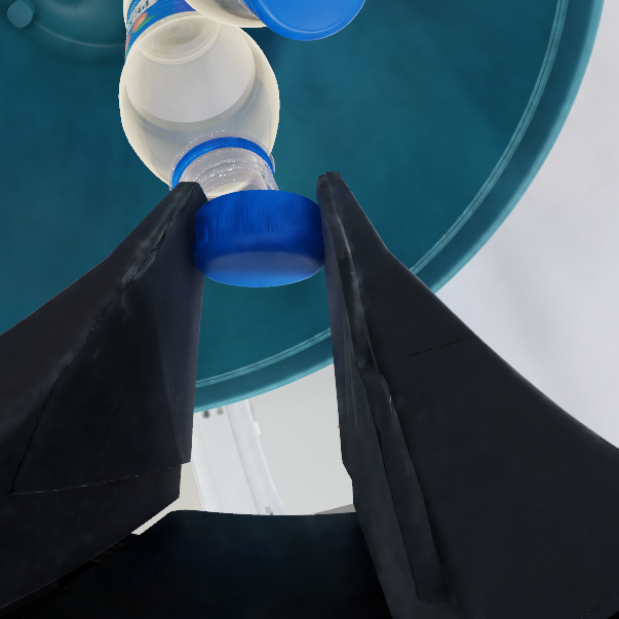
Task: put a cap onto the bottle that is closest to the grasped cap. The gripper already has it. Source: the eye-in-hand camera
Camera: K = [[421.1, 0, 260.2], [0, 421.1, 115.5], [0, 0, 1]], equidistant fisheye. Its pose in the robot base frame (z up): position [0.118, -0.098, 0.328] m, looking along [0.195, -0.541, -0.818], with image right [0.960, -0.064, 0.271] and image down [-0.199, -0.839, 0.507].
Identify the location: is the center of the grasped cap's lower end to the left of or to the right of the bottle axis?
right

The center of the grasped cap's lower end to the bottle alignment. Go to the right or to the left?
left

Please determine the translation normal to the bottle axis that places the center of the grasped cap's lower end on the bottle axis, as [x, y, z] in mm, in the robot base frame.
[-4.3, -7.4, 0.0]

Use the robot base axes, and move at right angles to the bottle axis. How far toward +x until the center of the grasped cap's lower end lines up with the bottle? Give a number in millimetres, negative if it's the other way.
-4.3

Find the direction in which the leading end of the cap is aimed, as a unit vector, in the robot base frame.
[0.26, 0.30, -0.92]

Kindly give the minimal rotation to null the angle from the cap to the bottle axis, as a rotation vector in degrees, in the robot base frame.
[-17, 15, 0]

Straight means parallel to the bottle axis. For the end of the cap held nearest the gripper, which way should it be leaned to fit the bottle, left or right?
right

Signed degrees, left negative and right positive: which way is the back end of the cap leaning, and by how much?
-17°

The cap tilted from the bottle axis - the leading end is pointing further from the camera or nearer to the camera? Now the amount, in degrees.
15 deg nearer

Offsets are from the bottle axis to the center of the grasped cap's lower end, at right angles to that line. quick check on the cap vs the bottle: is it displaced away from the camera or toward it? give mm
toward the camera, 6.7 mm

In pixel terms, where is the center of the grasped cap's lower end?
(259, 220)

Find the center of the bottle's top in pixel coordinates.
(234, 213)

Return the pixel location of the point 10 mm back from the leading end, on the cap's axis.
(260, 259)

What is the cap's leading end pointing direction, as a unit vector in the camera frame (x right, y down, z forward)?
[-0.02, -0.77, 0.64]

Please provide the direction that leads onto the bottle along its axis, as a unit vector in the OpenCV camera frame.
[-0.27, -0.51, 0.82]

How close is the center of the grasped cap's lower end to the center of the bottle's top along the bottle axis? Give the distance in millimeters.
11.4 mm

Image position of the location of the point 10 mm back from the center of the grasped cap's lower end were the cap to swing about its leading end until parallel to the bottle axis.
(271, 251)

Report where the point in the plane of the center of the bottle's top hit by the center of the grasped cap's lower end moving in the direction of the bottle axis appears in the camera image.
(247, 190)
